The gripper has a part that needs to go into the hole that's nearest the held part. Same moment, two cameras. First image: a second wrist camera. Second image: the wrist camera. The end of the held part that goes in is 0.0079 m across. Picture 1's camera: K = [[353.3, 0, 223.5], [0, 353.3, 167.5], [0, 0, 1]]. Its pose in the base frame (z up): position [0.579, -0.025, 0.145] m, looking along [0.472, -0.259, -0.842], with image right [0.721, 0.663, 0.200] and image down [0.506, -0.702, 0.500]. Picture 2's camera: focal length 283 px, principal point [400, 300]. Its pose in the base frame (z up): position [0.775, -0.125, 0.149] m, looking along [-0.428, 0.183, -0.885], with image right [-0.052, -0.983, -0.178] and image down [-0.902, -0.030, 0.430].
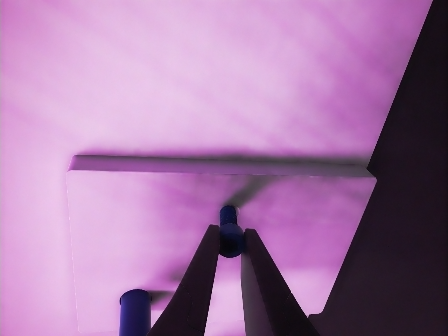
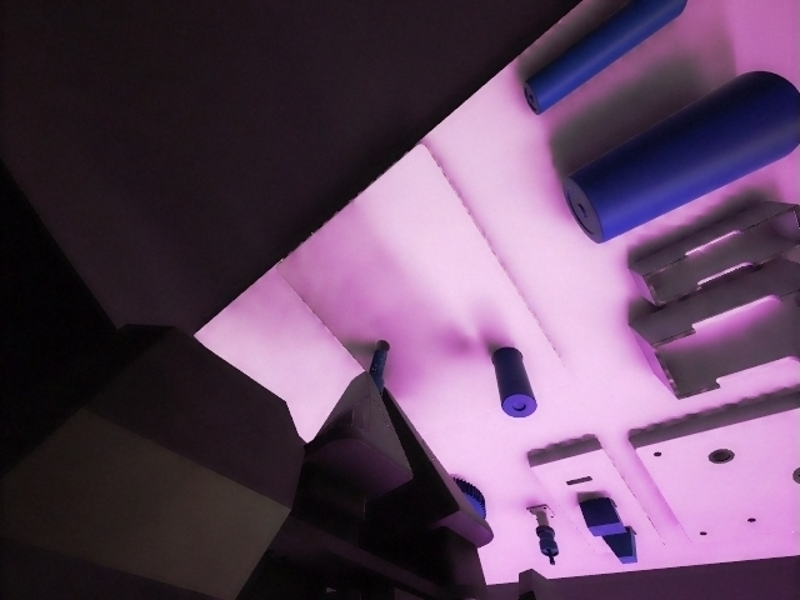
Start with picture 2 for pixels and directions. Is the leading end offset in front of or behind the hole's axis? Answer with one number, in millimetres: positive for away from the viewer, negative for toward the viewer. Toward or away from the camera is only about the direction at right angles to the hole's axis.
+3
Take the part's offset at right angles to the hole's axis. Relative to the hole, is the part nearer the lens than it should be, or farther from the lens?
Farther
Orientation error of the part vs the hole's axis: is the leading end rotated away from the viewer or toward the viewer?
toward
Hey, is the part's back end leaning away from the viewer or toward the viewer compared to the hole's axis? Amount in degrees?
12 degrees away
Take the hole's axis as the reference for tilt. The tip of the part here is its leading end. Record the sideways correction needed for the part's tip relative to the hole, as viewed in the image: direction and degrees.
Right, 5°
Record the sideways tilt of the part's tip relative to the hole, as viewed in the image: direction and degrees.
Left, 5°
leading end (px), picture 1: [227, 212]
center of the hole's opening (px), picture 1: [230, 213]
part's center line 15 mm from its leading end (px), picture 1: [229, 228]
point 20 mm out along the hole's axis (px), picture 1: [240, 240]
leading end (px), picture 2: [380, 353]
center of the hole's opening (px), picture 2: [382, 346]
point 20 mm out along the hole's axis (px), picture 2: [374, 367]
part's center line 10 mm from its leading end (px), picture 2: [377, 366]
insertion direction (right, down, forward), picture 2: [0.18, -0.43, 0.89]
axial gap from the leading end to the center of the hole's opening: 3 mm
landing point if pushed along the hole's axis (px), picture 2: [381, 350]
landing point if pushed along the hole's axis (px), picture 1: [226, 208]
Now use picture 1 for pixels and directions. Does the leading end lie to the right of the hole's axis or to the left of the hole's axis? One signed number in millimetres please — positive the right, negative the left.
-1
